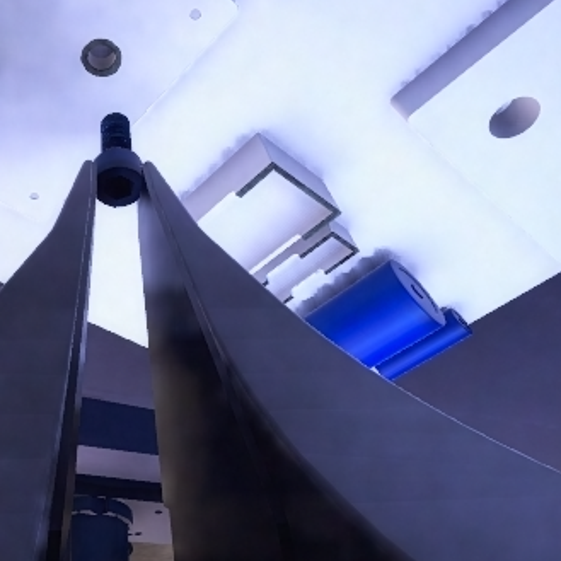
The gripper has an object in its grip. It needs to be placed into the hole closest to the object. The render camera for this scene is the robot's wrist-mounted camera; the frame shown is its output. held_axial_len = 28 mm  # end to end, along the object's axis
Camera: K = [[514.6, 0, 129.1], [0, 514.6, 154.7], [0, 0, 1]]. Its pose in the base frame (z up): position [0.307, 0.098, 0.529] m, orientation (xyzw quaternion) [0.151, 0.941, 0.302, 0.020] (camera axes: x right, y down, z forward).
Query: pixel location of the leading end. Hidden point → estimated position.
(115, 123)
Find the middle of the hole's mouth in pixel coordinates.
(101, 58)
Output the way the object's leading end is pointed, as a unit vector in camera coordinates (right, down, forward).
[-0.05, -0.59, 0.81]
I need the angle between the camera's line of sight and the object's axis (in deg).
32
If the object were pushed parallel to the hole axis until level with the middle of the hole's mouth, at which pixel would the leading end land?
(112, 74)
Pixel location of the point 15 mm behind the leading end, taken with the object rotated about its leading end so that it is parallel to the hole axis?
(117, 154)
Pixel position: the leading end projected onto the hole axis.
(102, 106)
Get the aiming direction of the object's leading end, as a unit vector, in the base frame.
[-0.01, -0.01, -1.00]
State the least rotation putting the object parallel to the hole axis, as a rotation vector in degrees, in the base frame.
[1, 0, 0]
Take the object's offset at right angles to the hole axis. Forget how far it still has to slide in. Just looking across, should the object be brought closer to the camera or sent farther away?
closer
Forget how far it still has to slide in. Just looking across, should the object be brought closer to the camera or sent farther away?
closer
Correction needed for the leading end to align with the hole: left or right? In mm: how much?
3.3 mm left
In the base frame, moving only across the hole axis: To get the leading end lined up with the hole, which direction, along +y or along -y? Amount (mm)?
6.4 mm -y
